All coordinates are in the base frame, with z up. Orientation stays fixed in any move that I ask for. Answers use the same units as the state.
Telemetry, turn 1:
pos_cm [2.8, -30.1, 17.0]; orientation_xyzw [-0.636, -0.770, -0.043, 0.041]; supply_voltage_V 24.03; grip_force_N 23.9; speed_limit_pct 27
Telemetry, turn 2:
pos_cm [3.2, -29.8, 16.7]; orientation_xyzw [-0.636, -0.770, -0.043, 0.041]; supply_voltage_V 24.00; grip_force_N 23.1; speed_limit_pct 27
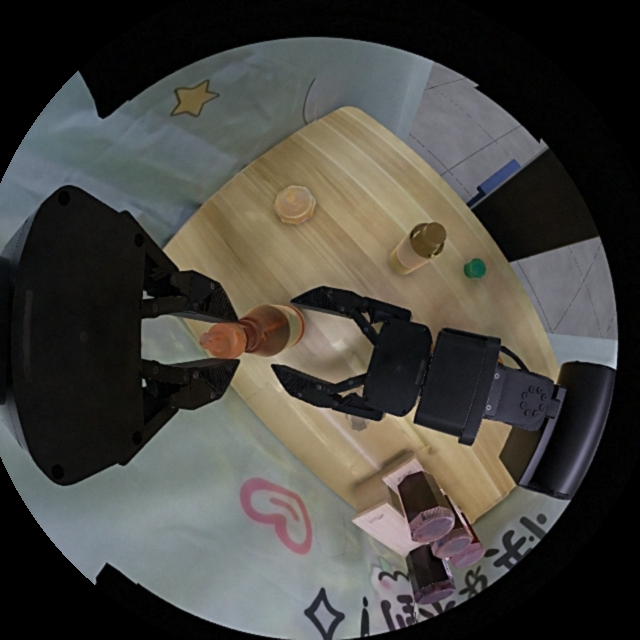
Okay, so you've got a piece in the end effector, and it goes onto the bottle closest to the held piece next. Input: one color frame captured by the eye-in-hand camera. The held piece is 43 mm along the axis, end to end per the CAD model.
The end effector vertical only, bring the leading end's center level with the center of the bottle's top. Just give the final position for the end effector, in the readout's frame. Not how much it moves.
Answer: [3.2, -29.8, 16.2]
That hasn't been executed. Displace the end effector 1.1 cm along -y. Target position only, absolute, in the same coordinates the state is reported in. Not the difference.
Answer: [3.2, -30.9, 16.7]
